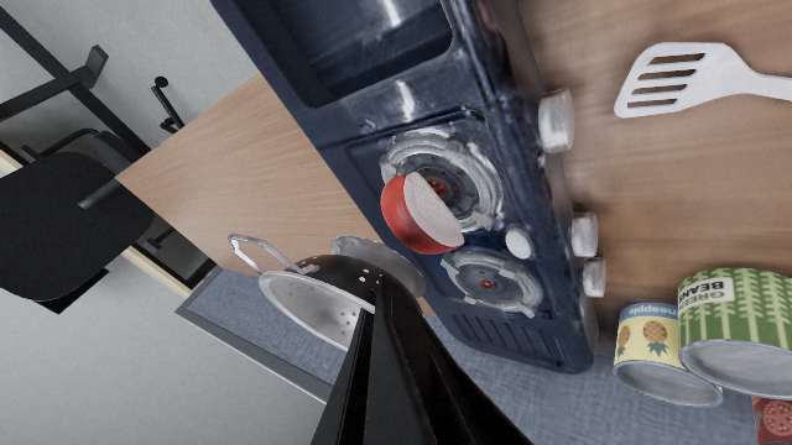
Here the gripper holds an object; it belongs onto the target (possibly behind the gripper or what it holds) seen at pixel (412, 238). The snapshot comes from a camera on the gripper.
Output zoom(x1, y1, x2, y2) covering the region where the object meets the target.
zoom(310, 210, 480, 380)
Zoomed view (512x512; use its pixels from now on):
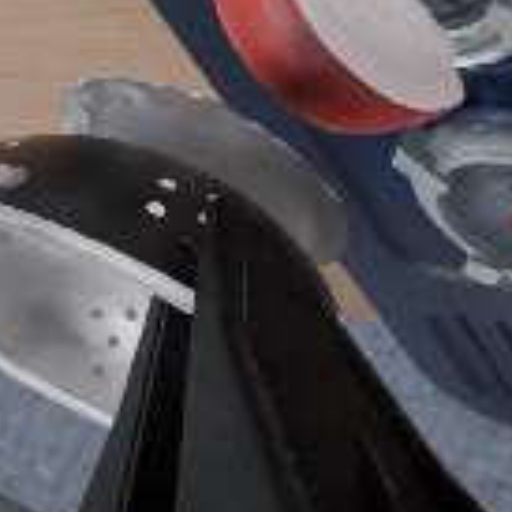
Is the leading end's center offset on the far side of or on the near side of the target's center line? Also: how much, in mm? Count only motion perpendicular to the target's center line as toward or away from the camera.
7.5 mm to the far side
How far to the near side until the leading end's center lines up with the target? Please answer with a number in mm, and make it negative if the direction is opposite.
7.5
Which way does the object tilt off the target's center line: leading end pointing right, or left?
left
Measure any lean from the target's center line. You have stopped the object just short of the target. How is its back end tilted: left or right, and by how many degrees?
Right, 4°
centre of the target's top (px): (306, 84)
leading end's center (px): (200, 177)
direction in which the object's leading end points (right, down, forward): [0.39, -0.74, 0.55]
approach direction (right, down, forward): [0.46, -0.71, 0.53]
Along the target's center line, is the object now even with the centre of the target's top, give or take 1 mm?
no
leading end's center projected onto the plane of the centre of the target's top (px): (262, 79)
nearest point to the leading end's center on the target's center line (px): (246, 186)
